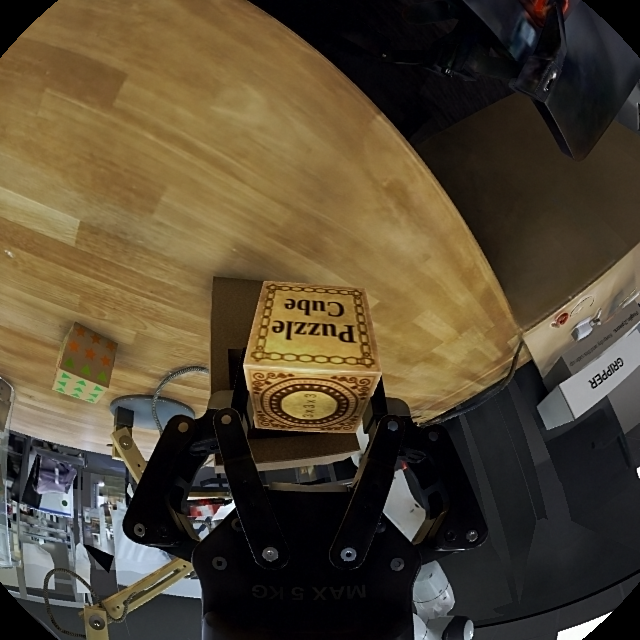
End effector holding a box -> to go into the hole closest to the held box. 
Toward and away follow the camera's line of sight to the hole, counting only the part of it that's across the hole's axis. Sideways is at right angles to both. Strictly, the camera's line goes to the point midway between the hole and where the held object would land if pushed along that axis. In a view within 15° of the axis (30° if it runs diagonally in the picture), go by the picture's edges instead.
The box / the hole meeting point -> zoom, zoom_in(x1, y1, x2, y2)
zoom_in(130, 270, 390, 530)
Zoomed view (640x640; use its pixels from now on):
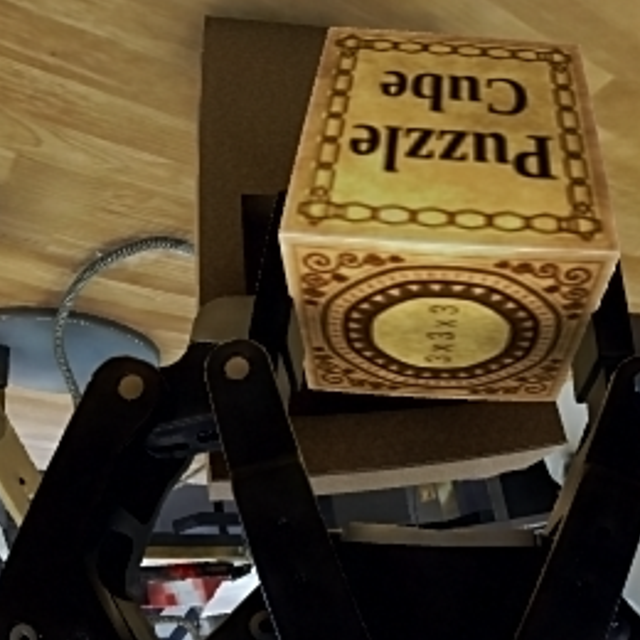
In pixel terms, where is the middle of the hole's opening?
(361, 297)
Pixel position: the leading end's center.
(436, 291)
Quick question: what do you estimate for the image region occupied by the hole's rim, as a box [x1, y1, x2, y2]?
[241, 193, 493, 418]
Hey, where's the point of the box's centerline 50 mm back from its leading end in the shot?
(450, 151)
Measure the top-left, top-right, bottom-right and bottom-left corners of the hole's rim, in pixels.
(241, 193), (444, 199), (493, 400), (256, 418)
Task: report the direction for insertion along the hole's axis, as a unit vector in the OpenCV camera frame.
[-0.34, 0.63, 0.69]
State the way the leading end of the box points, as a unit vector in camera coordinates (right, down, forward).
[-0.09, 0.74, 0.67]
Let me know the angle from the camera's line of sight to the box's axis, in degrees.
34.1°
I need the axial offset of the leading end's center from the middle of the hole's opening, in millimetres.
11 mm
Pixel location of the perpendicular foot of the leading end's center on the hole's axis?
(371, 277)
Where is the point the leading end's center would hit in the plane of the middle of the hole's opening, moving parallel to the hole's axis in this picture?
(423, 310)
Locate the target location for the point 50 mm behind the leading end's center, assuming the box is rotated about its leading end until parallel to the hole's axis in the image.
(514, 178)
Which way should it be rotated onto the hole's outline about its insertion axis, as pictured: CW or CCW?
CCW
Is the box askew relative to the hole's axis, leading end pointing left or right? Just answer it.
right
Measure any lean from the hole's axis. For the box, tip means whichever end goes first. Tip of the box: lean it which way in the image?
Left
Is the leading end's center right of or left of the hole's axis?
right
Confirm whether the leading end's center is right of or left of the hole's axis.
right
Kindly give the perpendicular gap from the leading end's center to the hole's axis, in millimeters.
17 mm
